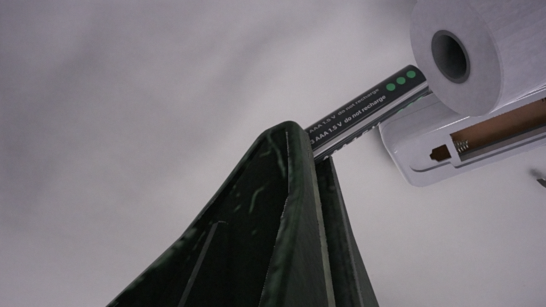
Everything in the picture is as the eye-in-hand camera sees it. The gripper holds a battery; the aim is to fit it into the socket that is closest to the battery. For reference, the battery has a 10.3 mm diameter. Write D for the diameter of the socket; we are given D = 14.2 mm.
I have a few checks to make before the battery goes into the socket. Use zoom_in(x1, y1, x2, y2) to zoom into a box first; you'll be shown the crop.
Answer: zoom_in(250, 0, 490, 240)
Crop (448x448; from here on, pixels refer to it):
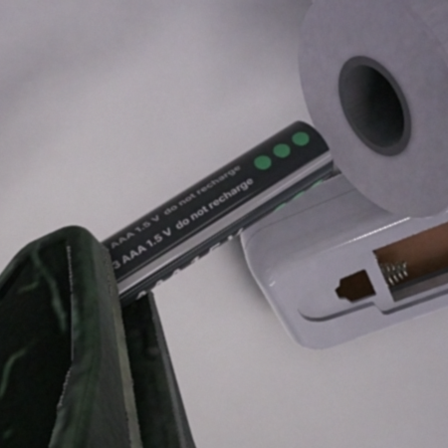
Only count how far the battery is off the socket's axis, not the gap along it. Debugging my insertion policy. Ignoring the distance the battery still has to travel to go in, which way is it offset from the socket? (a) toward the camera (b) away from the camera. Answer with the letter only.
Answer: a
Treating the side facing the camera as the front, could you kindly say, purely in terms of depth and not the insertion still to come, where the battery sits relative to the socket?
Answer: In front of it
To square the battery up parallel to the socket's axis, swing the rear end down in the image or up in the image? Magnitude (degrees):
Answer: up, 5 deg
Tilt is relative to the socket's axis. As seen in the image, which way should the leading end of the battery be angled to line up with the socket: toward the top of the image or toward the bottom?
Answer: bottom
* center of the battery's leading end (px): (312, 147)
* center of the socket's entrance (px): (372, 107)
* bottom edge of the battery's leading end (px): (330, 175)
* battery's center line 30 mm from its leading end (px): (154, 247)
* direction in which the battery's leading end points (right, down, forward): [0.84, -0.53, 0.11]
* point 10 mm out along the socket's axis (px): (319, 133)
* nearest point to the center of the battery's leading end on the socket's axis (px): (302, 142)
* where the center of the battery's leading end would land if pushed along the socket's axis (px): (384, 111)
